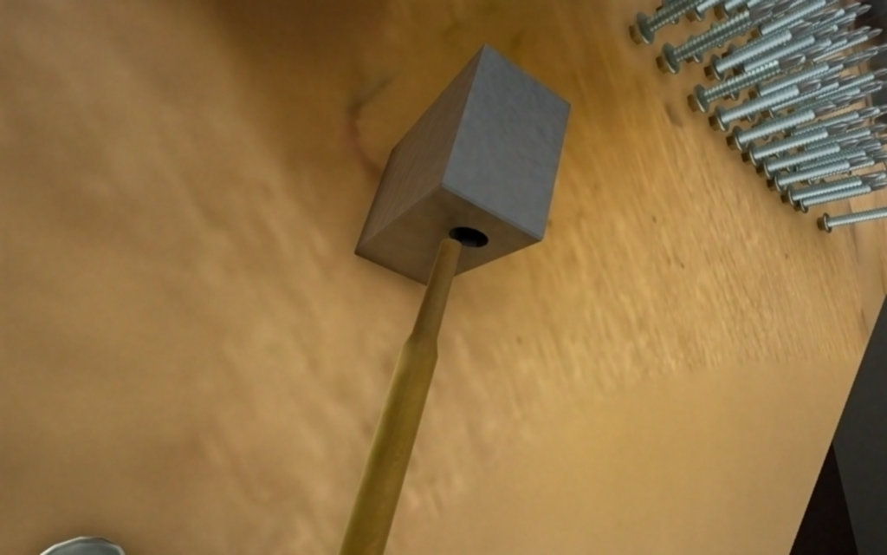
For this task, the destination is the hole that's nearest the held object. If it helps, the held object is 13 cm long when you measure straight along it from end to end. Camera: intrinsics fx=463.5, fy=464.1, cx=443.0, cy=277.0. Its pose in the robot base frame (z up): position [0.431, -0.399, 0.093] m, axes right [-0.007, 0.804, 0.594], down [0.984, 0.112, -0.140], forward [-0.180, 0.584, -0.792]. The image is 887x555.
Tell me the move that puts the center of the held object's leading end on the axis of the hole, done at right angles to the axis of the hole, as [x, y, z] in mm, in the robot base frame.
[0.7, 2.0, 1.4]

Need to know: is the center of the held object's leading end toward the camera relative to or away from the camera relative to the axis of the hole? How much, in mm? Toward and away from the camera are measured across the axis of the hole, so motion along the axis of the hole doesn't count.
0 mm

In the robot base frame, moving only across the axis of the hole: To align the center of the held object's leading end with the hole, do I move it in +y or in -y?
+y

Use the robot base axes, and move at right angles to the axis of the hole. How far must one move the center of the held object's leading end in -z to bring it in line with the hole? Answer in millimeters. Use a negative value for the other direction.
-1

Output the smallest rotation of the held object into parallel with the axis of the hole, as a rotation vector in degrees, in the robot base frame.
[-1, -4, -2]

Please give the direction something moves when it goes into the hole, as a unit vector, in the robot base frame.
[-0.95, 0.31, 0.00]

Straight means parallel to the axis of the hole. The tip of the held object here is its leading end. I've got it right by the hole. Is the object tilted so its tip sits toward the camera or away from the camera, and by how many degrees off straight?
Tip toward the camera, 5°
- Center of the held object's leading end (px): (451, 242)
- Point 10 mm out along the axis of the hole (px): (454, 289)
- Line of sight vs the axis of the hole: 64 deg
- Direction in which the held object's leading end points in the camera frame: [0.27, -0.92, 0.27]
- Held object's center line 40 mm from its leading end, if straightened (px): (381, 488)
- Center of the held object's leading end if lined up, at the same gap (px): (466, 246)
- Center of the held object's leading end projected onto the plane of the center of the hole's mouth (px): (454, 233)
